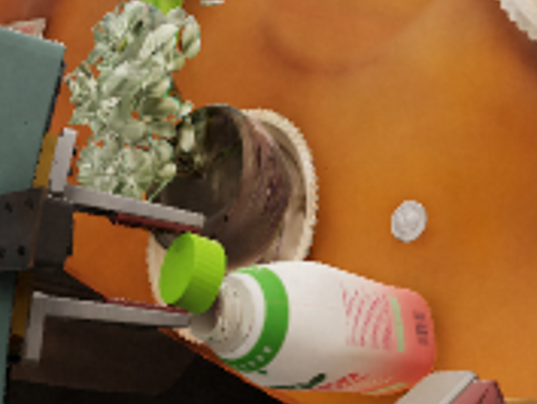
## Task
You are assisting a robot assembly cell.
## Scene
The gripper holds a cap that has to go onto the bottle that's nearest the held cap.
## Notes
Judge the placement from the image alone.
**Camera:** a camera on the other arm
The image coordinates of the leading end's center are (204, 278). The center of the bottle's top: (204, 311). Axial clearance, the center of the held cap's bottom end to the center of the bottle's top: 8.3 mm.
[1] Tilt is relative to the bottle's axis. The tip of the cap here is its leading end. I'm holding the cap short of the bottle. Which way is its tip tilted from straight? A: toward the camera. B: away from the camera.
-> A
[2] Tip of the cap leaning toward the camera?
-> Yes
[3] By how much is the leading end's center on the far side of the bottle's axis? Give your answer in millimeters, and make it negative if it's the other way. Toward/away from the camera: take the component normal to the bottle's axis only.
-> -3.9
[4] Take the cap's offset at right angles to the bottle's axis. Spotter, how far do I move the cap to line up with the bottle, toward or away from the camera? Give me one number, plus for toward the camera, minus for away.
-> -3.9 mm
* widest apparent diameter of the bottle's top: 58 px
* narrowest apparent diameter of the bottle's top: 38 px
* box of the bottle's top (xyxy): [186, 282, 224, 339]
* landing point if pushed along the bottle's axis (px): (216, 280)
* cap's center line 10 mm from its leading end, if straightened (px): (190, 275)
